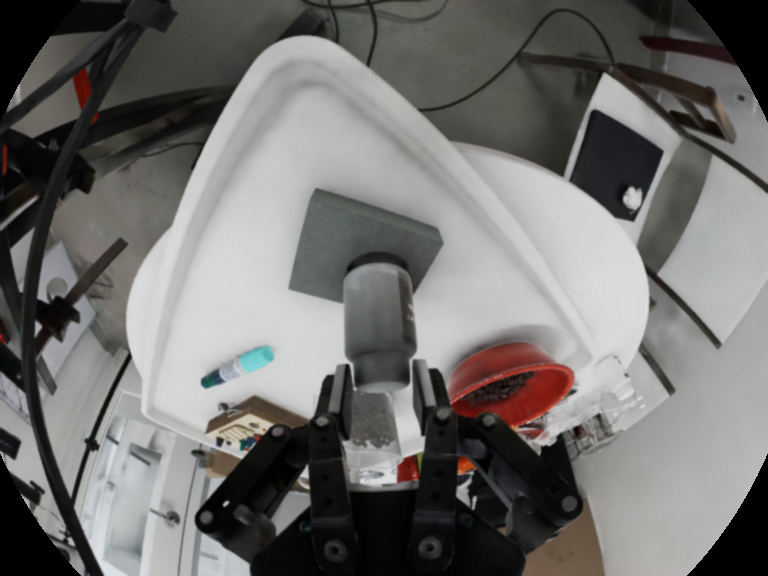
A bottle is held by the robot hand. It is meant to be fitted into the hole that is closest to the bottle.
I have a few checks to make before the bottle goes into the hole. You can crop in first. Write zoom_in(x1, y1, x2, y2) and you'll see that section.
zoom_in(280, 210, 500, 430)
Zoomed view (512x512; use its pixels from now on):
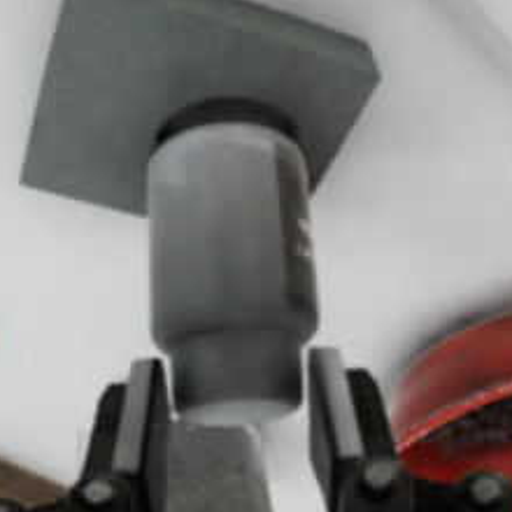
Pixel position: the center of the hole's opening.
(226, 156)
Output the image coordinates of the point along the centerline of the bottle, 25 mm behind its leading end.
(229, 241)
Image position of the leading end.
(225, 164)
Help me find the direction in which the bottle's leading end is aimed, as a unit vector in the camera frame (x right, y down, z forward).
[-0.06, -0.83, 0.56]
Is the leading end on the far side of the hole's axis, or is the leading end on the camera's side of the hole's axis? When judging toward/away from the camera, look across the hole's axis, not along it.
camera's side
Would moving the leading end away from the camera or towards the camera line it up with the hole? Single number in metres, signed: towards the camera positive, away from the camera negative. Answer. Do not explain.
-0.003
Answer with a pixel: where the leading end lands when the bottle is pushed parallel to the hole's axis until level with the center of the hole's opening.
(224, 147)
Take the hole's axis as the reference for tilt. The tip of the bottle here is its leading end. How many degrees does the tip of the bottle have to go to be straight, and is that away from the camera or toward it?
16°, away from the camera
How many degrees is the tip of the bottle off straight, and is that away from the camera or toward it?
16°, toward the camera
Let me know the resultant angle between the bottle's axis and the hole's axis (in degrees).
16
